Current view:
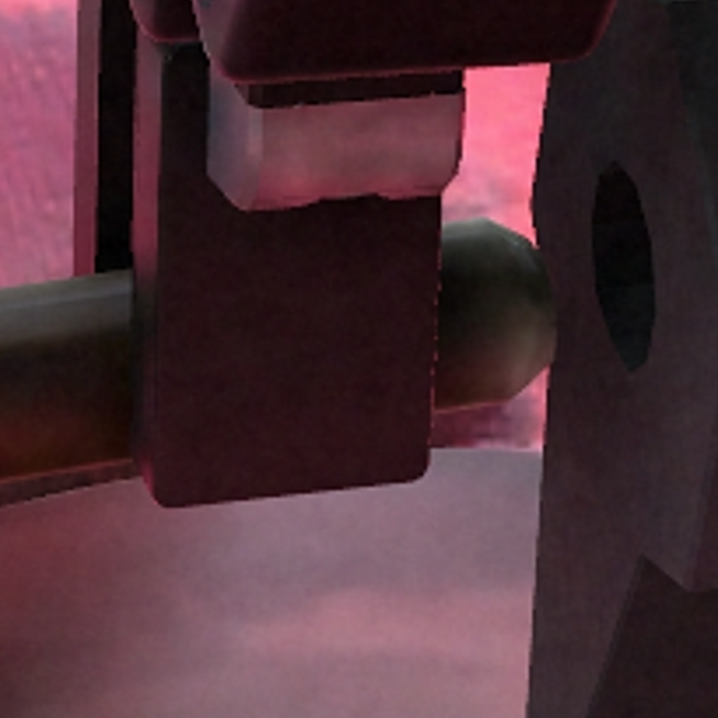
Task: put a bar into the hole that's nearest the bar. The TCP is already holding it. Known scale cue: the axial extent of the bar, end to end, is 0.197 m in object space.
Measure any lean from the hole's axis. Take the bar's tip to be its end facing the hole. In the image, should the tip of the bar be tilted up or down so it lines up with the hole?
down
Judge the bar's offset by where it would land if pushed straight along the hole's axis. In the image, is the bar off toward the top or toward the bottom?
Bottom
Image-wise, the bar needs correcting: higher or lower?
Higher
